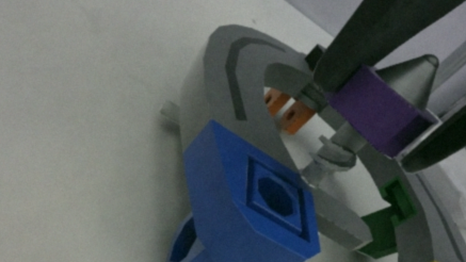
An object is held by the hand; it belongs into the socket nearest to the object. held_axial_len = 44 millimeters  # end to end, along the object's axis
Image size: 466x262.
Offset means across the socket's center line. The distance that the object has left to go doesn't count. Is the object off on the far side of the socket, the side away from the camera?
Yes
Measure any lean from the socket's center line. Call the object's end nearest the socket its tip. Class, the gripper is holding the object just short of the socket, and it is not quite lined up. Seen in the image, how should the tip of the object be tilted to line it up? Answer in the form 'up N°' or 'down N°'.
up 4°
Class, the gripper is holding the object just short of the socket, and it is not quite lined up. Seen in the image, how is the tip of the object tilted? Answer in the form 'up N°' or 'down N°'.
down 4°
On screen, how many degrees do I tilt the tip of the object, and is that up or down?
4°, up
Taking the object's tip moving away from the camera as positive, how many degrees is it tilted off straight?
-2°
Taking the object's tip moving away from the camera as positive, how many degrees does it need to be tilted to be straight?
2°
